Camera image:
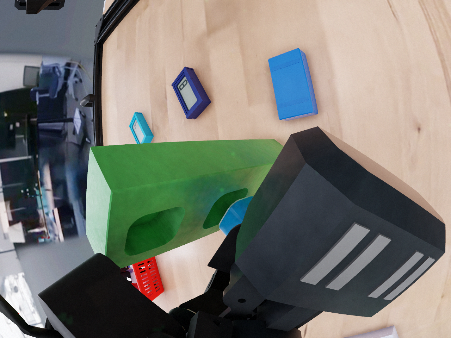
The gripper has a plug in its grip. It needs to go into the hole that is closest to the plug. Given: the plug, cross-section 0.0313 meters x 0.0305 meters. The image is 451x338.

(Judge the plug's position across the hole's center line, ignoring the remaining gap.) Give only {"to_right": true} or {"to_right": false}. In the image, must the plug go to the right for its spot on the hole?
{"to_right": false}
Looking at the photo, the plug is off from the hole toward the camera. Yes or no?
No
